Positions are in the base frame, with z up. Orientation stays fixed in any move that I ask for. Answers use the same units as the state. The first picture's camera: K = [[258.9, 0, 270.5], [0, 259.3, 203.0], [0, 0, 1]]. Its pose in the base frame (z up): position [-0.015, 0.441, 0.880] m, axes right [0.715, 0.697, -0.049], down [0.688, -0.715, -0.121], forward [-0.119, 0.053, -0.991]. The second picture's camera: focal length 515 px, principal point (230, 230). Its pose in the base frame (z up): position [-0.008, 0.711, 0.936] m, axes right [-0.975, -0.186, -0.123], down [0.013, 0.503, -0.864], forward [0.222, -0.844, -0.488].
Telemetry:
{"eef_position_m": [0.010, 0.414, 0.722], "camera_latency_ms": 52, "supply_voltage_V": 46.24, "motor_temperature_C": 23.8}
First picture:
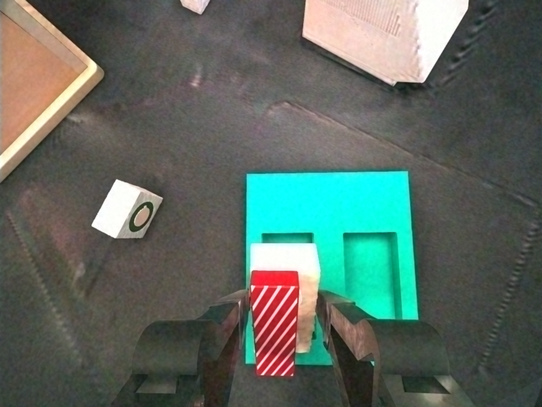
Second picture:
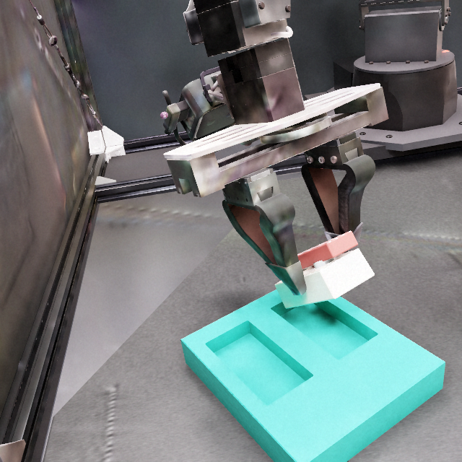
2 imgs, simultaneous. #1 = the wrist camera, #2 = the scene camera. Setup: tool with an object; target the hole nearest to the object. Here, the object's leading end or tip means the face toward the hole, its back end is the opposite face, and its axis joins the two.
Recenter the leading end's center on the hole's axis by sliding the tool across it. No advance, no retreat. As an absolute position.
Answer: [0.015, 0.415, 0.722]
